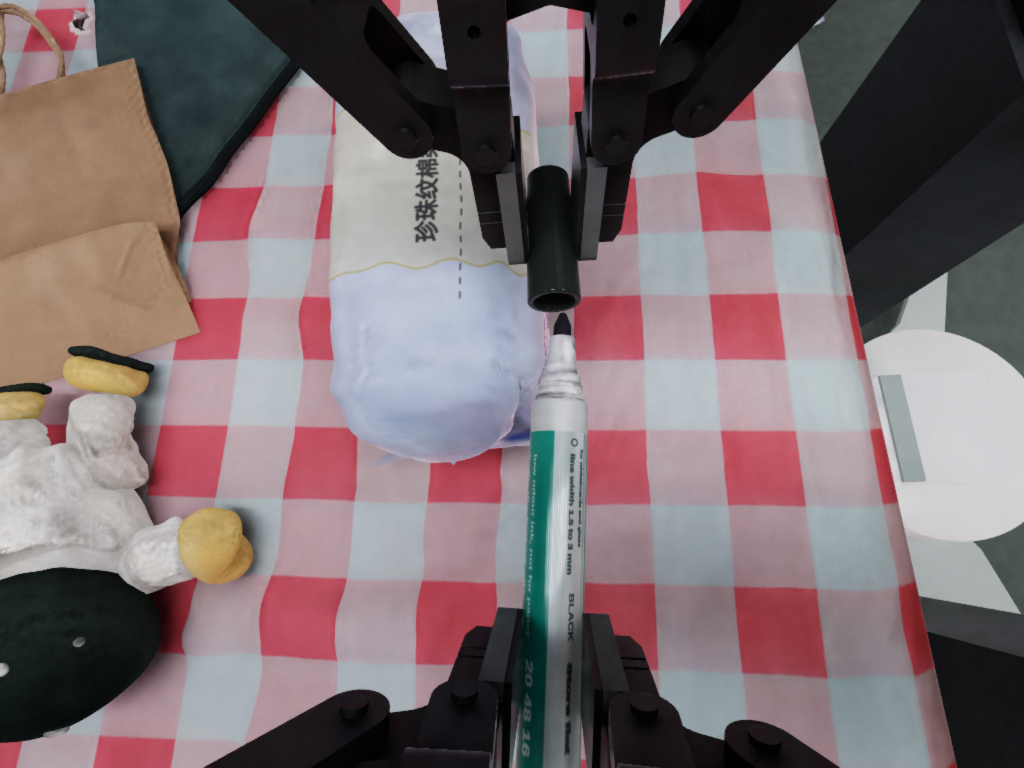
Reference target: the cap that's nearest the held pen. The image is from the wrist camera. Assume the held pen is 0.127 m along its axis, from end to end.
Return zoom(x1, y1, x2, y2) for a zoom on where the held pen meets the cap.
zoom(450, 220, 630, 400)
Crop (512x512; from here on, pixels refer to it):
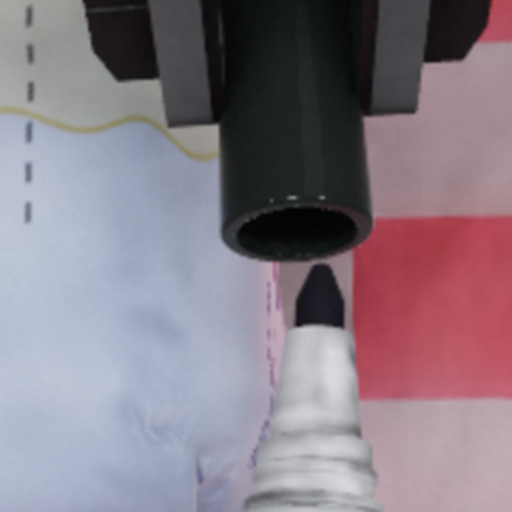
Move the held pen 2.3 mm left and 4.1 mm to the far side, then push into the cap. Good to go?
Not yet. Swing the held pen's tail end 5 deg right and 2 deg to the near side, pivoting on its leading end. Then make that move, and guide it straight in.
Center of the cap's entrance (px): (297, 233)
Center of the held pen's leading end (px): (321, 265)
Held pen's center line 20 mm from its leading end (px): (315, 455)
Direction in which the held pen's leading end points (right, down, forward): [0.05, -0.97, 0.22]
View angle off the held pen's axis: 70 deg
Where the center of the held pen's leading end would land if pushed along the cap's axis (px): (318, 215)
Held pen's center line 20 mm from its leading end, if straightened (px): (333, 453)
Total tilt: 6 deg
